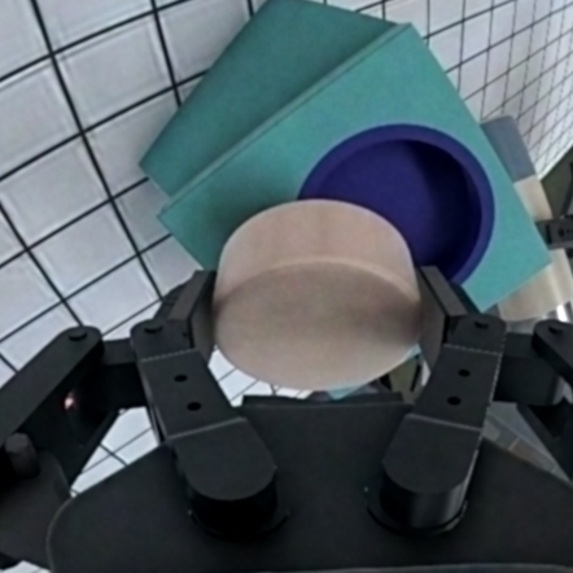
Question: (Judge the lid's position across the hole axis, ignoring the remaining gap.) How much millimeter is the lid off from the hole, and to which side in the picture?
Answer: 32 mm to the left

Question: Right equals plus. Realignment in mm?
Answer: 32 mm

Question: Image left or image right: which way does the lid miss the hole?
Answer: Image left

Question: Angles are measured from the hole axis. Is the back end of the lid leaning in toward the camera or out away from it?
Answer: away

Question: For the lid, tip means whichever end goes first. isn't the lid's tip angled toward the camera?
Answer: yes

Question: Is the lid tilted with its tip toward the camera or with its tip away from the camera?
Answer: It's tilted 15° with its tip toward the camera.

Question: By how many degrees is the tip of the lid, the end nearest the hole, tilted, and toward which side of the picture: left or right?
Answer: 4° to the right

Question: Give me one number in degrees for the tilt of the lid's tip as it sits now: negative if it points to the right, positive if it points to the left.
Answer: -4°

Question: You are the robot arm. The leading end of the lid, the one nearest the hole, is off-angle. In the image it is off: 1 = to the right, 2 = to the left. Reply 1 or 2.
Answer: 1
